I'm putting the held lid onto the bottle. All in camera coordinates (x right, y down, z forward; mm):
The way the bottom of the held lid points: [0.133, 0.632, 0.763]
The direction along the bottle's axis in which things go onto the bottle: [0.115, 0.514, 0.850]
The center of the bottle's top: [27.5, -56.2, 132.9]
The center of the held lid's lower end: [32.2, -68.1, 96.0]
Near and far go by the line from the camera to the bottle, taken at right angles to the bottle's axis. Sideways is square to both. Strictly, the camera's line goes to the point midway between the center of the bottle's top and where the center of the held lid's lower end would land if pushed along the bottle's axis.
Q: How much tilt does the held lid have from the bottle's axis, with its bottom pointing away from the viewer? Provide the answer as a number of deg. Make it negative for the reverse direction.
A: -8
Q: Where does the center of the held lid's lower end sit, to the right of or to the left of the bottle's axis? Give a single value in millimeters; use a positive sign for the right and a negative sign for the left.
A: 10.5
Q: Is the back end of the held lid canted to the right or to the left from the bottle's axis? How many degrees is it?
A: 3° left
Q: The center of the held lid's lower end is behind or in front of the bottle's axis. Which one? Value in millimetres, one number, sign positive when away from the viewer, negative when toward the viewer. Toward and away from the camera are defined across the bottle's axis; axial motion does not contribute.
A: -7.0
